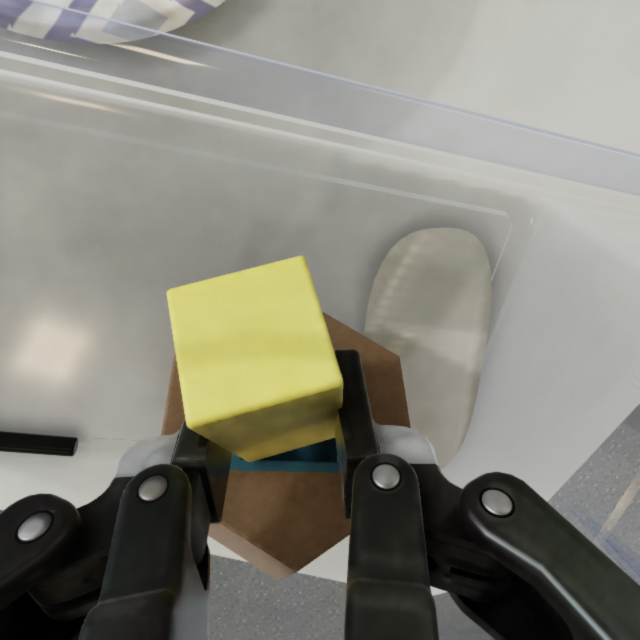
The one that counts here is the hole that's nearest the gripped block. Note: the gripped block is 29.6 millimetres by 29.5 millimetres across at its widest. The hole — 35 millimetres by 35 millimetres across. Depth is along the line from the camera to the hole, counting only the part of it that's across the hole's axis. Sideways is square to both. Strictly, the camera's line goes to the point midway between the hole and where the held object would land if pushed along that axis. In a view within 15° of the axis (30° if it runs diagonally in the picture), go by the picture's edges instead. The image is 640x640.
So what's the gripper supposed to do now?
Tilt the gripped block's back end 10.6° right and 15.6° farther from the camera, pivoting on its leading end. Roll it 14.2° clockwise, as seen from its back end. Shift the gripped block 4.1 mm right and 3.5 mm farther from the camera. Then guide it straight in.
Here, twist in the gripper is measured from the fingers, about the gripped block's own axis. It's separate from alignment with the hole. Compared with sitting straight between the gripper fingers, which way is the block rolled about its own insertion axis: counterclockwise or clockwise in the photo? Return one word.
counterclockwise
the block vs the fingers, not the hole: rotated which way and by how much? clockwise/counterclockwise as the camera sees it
counterclockwise, 12.7°
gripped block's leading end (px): (284, 403)
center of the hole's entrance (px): (295, 408)
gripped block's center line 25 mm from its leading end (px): (273, 382)
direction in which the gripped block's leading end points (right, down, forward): [0.04, 0.40, 0.92]
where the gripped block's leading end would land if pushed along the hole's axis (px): (280, 412)
